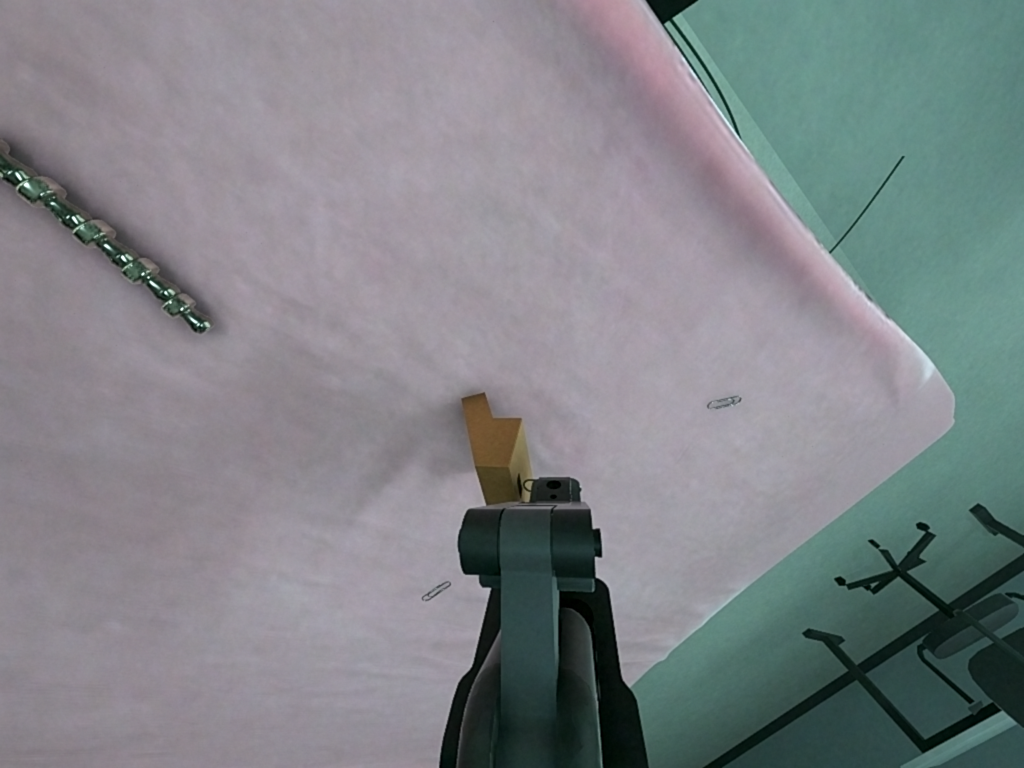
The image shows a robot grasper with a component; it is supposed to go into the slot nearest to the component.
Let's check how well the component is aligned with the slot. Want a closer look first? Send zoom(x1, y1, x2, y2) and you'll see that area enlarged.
zoom(470, 430, 570, 530)
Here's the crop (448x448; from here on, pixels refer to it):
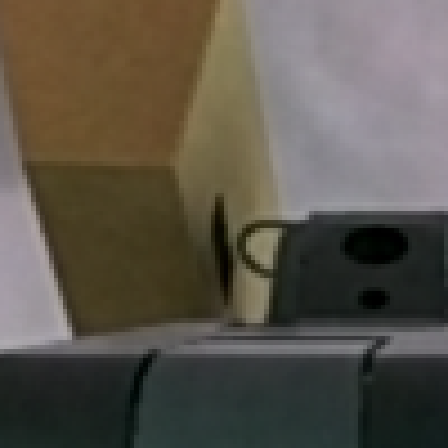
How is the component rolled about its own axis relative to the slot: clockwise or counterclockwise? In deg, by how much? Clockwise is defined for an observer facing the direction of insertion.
Can't tell exactly from this view: probably between 18.0° clockwise and 10.0° counterclockwise. I'd look again from closer, or from another side.
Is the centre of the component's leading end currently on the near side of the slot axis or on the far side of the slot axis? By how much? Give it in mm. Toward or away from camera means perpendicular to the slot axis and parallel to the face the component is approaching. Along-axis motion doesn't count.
Far side, 2.1 mm
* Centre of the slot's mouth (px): (223, 249)
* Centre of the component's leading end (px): (237, 247)
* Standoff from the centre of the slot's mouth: 1.1 mm
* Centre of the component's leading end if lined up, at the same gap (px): (233, 249)
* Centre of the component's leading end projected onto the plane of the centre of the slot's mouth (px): (227, 247)
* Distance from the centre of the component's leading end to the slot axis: 2.2 mm
